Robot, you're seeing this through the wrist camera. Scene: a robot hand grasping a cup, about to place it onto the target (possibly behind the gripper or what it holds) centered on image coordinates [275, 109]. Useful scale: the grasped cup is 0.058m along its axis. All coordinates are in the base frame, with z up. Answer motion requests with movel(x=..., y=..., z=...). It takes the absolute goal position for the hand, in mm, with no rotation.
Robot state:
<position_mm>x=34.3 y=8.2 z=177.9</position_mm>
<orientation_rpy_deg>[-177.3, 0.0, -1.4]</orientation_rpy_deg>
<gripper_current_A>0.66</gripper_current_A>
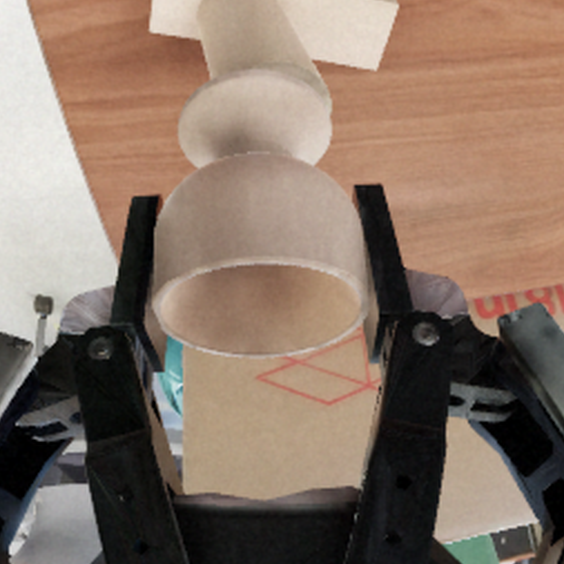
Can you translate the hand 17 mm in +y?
movel(x=34.3, y=25.2, z=177.9)
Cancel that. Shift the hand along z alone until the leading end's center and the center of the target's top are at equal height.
movel(x=34.3, y=8.2, z=172.8)
